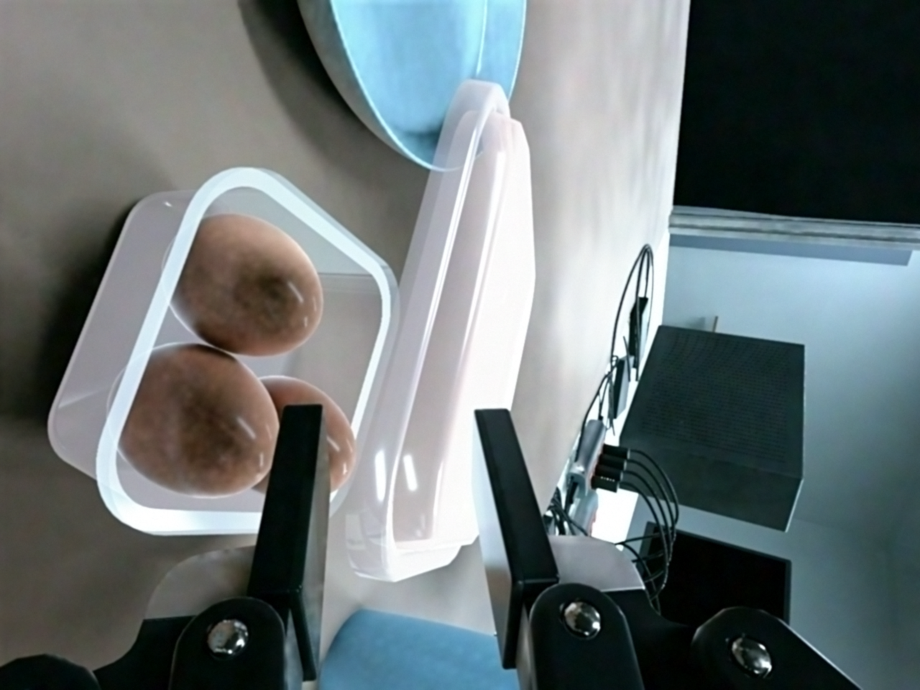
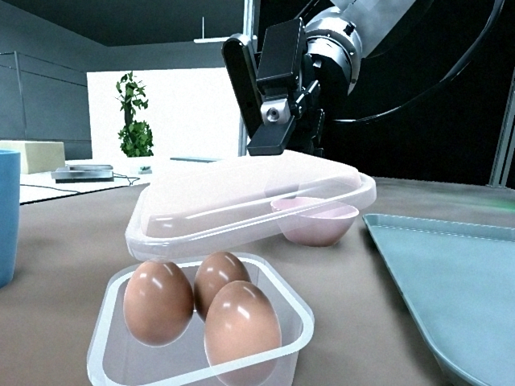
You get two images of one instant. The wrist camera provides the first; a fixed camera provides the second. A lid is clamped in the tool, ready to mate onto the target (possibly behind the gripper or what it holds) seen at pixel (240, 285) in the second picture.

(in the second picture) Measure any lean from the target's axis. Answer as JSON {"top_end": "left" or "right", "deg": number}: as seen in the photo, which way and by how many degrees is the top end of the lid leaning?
{"top_end": "left", "deg": 11}
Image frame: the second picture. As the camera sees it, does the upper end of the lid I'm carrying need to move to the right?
Yes
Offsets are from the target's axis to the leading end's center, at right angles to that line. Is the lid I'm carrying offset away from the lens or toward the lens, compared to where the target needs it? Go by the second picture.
It's offset away from the lens.
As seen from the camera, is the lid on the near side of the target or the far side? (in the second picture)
far
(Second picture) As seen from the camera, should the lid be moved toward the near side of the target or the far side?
near
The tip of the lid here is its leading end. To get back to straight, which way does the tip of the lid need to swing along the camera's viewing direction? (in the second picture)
Toward the camera
